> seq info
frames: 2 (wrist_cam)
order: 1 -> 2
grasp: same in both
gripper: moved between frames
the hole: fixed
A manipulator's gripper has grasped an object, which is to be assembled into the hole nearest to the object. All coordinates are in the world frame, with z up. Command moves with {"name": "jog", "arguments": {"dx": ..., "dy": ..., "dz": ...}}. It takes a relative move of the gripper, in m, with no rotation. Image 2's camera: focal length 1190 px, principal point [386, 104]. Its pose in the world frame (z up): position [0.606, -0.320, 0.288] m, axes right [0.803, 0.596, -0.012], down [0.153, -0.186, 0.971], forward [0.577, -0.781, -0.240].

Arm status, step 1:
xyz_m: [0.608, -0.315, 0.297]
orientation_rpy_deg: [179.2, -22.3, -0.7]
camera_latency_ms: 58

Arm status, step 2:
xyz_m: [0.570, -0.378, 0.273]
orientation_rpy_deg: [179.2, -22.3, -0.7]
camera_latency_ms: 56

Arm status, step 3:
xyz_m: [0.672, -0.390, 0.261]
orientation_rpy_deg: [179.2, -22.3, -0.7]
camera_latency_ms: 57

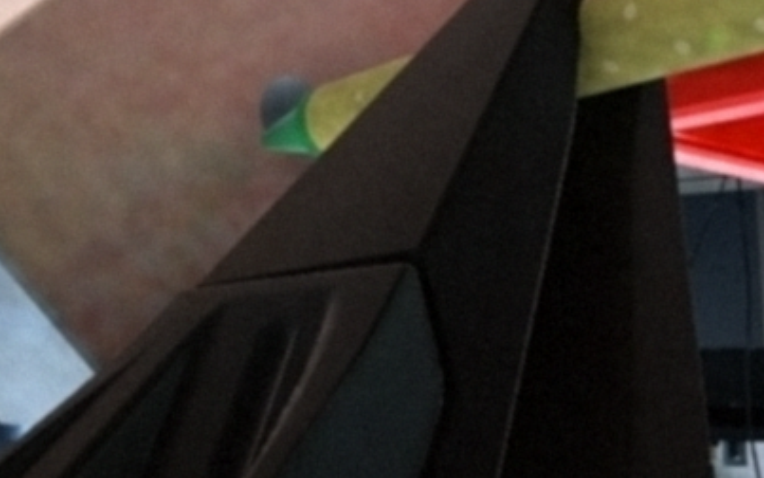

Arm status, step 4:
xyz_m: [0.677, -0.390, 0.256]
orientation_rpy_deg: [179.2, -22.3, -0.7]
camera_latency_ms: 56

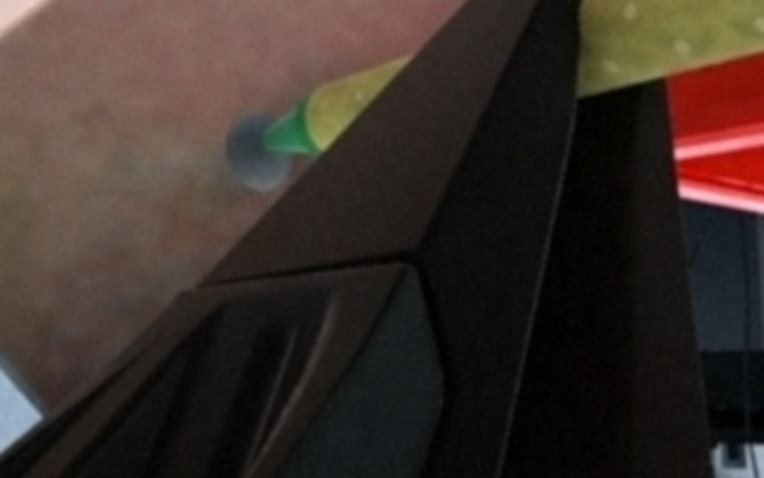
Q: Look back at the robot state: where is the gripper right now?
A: [0.677, -0.390, 0.256]
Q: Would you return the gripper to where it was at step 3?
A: {"name": "jog", "arguments": {"dx": -0.005, "dy": 0.000, "dz": 0.005}}
